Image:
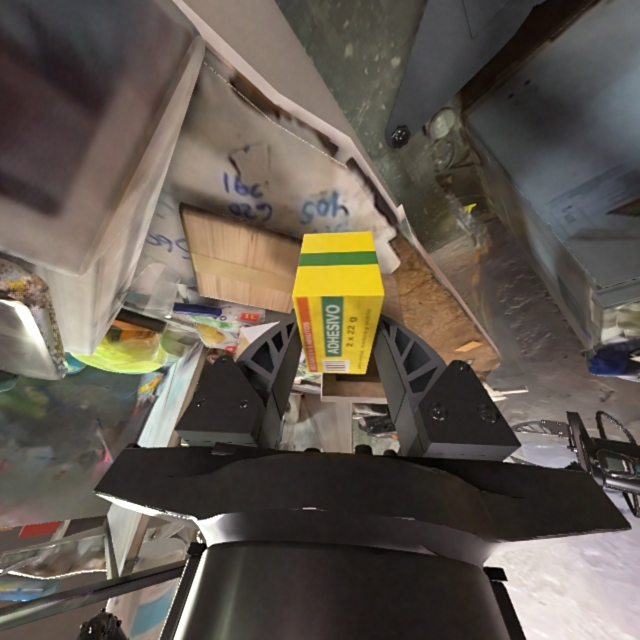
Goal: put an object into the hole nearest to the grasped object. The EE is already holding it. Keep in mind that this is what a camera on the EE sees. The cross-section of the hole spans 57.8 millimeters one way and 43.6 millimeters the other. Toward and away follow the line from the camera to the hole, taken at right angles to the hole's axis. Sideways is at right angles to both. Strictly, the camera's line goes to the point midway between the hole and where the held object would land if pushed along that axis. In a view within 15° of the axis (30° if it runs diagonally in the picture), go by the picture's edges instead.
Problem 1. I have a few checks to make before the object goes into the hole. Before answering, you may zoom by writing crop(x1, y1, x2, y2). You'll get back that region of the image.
crop(230, 240, 420, 430)
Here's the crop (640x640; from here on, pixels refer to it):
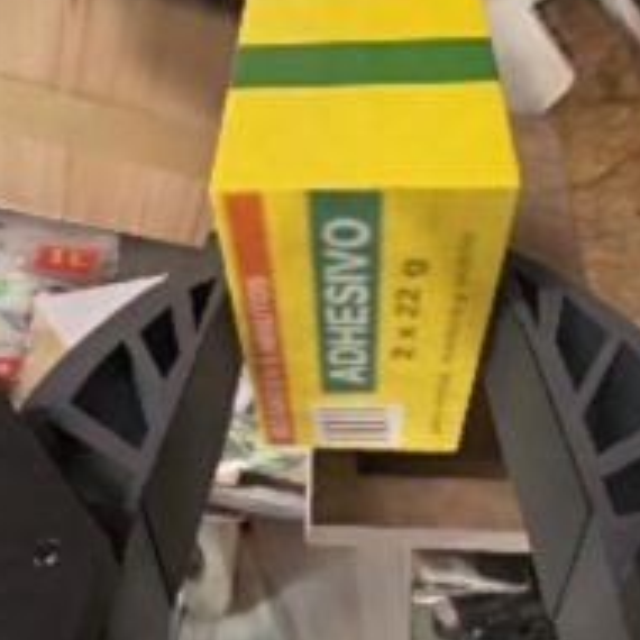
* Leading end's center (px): [359, 342]
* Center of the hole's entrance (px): [438, 367]
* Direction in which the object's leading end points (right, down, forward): [0.07, 0.64, 0.76]
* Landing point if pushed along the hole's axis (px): [352, 370]
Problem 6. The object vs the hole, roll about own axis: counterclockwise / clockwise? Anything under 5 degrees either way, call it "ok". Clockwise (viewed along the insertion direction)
ok
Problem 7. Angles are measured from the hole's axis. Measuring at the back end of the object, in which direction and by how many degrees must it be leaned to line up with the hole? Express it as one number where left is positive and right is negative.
-9°
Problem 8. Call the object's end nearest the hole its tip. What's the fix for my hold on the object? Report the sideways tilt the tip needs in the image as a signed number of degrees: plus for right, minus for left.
-9°
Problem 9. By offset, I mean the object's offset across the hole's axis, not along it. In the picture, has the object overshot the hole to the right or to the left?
It has overshot to the left.
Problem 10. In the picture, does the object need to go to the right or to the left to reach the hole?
It needs to go to the right.
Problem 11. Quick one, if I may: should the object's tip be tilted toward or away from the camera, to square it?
Away
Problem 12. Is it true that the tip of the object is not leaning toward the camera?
No
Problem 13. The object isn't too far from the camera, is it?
No, it isn't.
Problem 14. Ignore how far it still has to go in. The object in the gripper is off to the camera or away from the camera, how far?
To the camera, 9.8 mm.
